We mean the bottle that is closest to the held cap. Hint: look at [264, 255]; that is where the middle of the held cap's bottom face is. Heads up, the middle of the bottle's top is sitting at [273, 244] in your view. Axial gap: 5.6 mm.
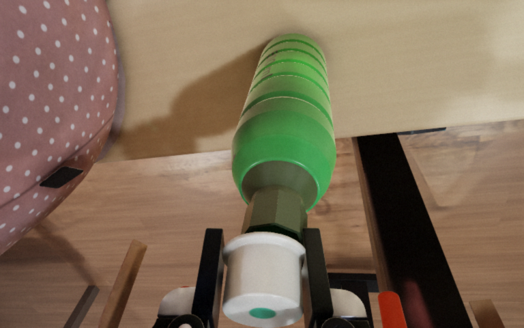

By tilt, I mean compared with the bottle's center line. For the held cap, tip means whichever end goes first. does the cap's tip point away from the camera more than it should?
no
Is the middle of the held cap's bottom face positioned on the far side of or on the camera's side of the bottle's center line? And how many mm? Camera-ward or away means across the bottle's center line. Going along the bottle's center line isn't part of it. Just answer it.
Far side, 1 mm
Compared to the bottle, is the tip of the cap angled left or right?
Left.
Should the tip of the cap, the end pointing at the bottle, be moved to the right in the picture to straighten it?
Yes
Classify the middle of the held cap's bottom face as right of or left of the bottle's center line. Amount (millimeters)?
Left, 3 mm
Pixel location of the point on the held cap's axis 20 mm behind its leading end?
[262, 303]
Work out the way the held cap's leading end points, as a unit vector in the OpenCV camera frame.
[0.05, -0.69, 0.72]
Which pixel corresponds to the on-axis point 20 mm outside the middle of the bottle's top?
[268, 287]
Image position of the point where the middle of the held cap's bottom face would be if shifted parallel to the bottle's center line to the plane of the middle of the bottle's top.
[266, 244]
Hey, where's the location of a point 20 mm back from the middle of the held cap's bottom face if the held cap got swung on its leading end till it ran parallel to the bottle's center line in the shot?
[258, 301]
